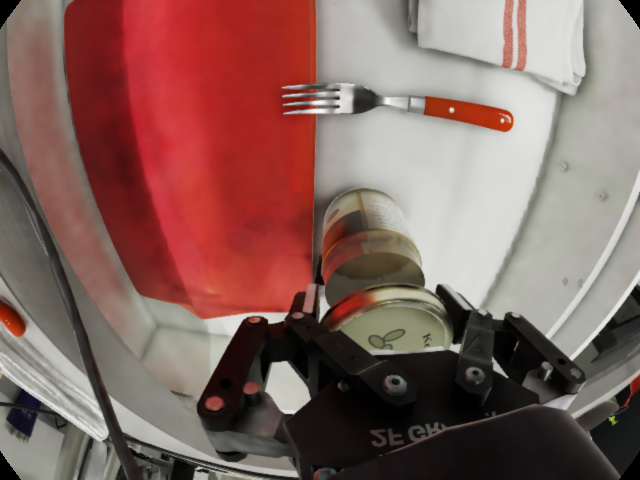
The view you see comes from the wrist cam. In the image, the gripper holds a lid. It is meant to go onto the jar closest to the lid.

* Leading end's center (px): (384, 338)
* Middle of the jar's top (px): (375, 292)
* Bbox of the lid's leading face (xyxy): [315, 282, 448, 377]
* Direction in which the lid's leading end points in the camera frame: [0.03, -0.43, 0.90]
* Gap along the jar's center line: 39.0 mm
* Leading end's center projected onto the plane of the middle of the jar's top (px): (376, 287)
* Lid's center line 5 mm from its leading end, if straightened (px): (385, 345)
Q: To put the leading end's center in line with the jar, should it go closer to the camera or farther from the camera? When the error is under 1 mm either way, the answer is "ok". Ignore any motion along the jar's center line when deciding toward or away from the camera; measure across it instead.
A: Farther
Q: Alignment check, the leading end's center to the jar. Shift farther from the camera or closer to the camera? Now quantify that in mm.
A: Farther, 4.2 mm
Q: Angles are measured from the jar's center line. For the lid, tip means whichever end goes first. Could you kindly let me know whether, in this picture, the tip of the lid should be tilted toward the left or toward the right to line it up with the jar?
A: The tip should be tilted toward the right.
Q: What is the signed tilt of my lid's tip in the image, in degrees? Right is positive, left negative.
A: -2.4°
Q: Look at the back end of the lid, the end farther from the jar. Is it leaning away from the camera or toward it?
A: Toward it
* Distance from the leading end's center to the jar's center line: 4.2 mm
